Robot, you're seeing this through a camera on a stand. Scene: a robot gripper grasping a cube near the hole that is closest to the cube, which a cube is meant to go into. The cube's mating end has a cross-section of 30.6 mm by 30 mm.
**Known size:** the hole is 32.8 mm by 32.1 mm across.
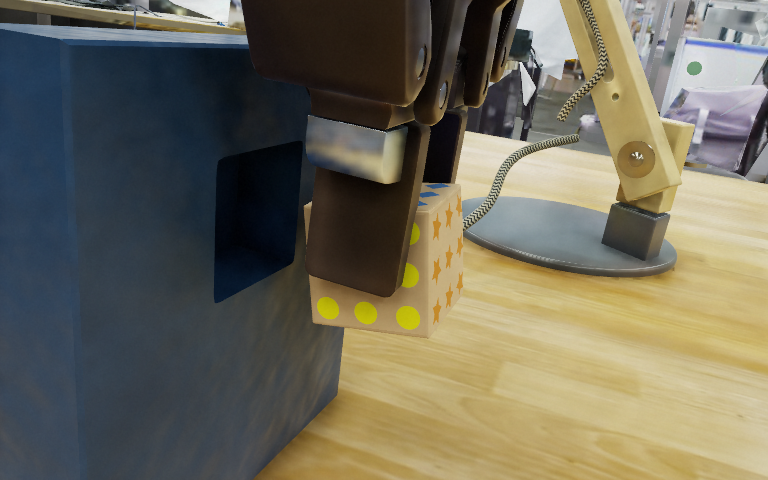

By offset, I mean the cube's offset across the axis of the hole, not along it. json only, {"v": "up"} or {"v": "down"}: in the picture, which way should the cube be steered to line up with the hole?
{"v": "up"}
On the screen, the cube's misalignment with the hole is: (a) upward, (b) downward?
(b) downward
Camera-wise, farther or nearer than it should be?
Farther
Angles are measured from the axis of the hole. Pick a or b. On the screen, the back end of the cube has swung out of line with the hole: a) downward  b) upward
b
